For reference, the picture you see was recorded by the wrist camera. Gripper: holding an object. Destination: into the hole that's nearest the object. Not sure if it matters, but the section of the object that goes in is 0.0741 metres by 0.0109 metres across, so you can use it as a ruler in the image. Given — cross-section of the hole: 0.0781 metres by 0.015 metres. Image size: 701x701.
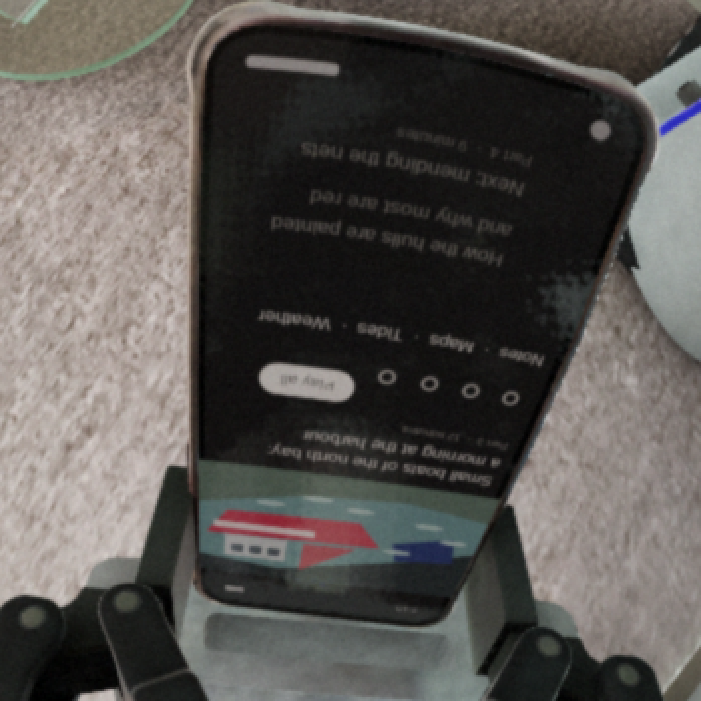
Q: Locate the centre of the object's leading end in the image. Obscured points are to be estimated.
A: (319, 606)
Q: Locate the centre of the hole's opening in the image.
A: (332, 642)
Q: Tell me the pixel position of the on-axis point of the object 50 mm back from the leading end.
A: (348, 484)
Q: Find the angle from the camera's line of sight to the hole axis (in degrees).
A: 41.1 degrees
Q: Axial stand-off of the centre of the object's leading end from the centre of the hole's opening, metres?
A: 0.0141 m
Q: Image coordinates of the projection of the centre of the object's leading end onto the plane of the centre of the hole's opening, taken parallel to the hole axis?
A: (312, 638)
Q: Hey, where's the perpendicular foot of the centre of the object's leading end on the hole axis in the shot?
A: (341, 611)
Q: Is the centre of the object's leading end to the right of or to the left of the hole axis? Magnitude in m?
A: left, 0.0064 m
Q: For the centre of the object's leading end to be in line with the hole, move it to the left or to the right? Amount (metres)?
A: right, 0.0064 m
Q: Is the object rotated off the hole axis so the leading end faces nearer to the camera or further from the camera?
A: further
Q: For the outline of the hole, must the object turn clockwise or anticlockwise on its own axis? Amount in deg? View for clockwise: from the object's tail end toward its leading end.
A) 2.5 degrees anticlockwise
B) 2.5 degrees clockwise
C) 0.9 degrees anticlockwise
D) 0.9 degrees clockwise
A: A
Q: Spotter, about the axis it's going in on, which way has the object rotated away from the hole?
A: Clockwise
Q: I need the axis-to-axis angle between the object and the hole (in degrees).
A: 9.4 degrees
